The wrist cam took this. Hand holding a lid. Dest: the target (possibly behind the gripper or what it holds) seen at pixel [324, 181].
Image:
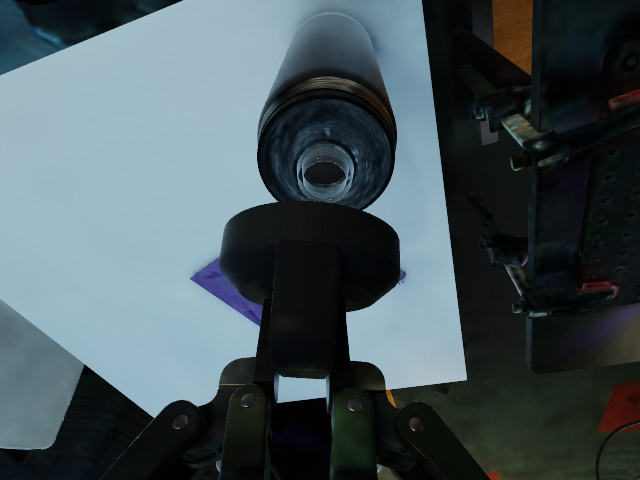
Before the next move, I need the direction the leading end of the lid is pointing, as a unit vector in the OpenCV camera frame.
[0.05, -0.91, 0.41]
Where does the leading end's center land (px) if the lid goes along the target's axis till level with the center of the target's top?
(316, 190)
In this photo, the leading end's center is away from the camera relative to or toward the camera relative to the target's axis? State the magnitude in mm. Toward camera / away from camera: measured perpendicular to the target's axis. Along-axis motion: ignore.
5.9 mm away
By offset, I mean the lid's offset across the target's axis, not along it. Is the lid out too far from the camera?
Yes
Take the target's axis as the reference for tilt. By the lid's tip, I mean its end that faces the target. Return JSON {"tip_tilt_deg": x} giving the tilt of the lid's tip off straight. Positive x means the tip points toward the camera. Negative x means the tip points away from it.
{"tip_tilt_deg": 26}
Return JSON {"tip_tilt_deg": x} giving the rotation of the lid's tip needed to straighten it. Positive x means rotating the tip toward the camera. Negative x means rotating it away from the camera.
{"tip_tilt_deg": -26}
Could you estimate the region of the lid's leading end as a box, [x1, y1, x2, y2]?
[224, 200, 399, 273]
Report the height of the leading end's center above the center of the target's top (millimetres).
44.0
